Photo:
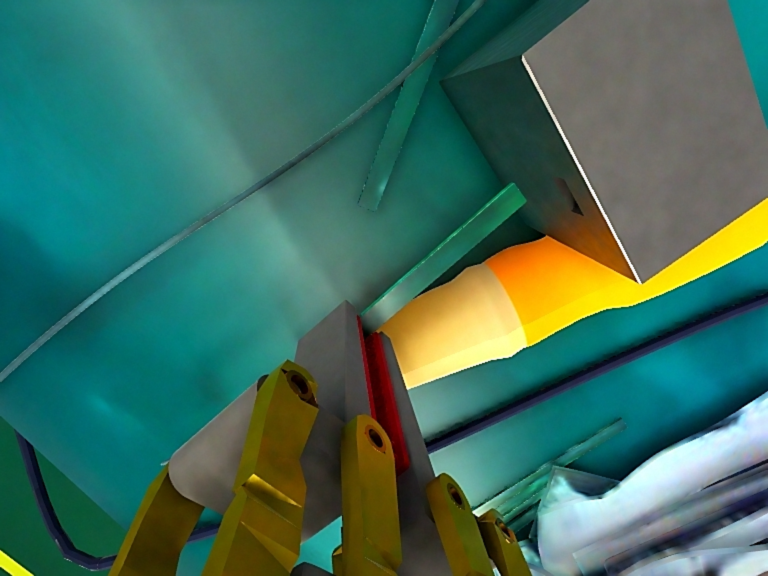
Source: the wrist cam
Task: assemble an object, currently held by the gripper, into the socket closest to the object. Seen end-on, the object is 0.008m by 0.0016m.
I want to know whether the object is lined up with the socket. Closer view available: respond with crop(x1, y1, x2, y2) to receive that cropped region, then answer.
crop(430, 110, 630, 310)
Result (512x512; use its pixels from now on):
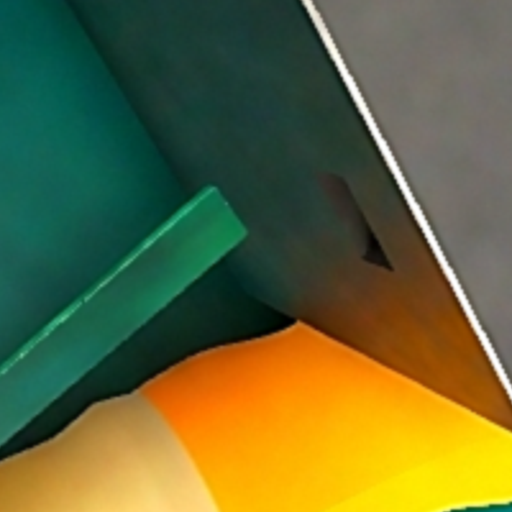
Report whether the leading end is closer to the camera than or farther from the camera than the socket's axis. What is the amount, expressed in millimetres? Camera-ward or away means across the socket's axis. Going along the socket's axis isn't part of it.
7.0 mm farther
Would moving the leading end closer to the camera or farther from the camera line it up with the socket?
Closer
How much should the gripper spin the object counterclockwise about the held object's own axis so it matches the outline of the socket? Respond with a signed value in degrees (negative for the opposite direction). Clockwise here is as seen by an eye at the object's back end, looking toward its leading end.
5
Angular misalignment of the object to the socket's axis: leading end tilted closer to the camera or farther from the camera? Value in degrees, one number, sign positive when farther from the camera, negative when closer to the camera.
-4
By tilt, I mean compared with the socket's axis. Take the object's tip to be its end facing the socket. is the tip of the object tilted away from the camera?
no
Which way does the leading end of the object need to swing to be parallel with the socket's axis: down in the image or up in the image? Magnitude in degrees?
4° down
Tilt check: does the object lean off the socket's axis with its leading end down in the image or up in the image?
Up
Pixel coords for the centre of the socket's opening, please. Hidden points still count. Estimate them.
(352, 219)
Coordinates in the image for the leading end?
(229, 208)
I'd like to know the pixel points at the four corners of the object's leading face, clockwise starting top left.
(209, 182), (215, 185), (249, 233), (243, 230)
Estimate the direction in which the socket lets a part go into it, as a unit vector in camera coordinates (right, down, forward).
[0.79, -0.60, -0.13]
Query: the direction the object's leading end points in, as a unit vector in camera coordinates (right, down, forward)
[0.74, -0.65, -0.20]
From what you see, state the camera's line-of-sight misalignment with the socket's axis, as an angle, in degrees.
72
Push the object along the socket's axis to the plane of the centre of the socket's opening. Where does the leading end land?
(285, 166)
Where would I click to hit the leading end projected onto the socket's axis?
(293, 263)
